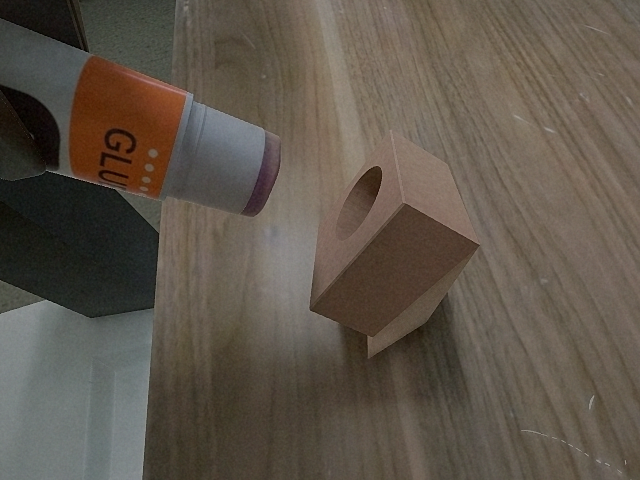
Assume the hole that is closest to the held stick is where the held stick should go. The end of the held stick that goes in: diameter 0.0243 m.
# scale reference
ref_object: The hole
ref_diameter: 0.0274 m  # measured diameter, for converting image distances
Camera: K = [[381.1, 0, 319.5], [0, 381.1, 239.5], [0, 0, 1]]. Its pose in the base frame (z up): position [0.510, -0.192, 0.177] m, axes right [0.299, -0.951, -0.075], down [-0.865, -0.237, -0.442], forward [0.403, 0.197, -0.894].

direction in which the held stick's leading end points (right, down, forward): [0.88, 0.24, 0.42]
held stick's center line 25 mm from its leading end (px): (174, 146)
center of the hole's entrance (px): (357, 203)
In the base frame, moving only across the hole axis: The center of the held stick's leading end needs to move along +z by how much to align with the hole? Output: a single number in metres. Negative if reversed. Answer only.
-0.0071
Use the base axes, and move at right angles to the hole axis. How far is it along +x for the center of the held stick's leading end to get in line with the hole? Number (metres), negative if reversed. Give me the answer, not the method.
0.0117
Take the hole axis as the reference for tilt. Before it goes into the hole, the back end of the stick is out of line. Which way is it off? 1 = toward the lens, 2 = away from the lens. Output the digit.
1
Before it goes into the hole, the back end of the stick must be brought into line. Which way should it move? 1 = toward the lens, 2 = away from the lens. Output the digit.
2
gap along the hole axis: 0.0306 m
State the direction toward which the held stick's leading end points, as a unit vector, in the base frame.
[0.23, -0.81, -0.55]
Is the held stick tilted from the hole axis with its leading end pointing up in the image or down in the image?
up
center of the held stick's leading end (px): (268, 177)
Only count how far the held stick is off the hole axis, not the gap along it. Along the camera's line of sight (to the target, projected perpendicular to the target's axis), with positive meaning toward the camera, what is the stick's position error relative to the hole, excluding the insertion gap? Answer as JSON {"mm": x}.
{"mm": 13.0}
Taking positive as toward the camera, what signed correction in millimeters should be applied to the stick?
-13.0 mm
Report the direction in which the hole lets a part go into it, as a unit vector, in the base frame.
[0.00, -0.87, -0.50]
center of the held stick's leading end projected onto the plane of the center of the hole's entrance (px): (360, 226)
